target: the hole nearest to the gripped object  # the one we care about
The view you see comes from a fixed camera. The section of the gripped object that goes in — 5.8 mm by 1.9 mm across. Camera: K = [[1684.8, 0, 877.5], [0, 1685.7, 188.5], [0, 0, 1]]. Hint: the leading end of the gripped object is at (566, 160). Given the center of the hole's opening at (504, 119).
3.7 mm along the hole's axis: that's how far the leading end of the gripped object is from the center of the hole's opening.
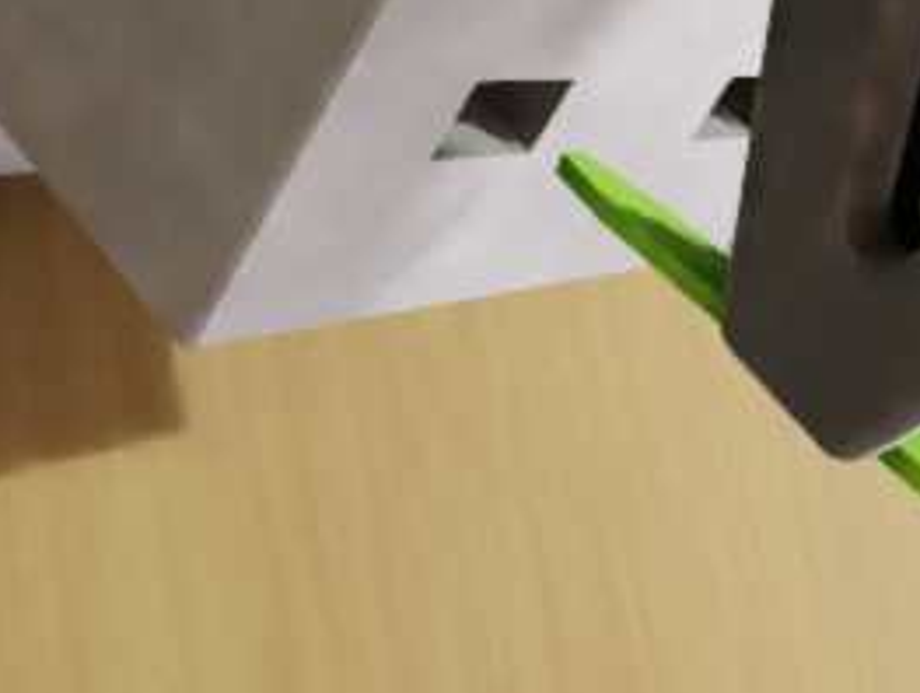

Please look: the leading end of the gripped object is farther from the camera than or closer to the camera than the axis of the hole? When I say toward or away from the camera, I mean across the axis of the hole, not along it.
Farther
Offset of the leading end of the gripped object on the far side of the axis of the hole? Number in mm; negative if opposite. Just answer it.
5.2
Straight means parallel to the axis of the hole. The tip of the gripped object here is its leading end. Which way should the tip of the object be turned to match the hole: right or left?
Right
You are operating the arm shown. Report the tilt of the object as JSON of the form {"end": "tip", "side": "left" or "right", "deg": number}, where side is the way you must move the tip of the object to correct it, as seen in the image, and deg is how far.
{"end": "tip", "side": "right", "deg": 6}
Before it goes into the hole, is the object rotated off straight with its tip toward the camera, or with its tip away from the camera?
It's rotated with its tip away from the camera.
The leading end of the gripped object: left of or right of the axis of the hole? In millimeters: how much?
Right, 1.2 mm
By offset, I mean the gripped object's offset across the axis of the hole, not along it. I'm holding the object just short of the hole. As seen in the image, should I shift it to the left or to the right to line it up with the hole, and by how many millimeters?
To the left, 1.2 mm
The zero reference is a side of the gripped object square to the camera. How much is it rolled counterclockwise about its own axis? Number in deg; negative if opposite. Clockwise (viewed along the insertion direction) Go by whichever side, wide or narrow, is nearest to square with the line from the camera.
28
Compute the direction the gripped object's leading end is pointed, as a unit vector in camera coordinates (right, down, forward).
[-0.74, -0.55, 0.38]
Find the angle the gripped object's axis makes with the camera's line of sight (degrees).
59°
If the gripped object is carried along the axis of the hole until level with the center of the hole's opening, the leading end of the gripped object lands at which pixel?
(538, 131)
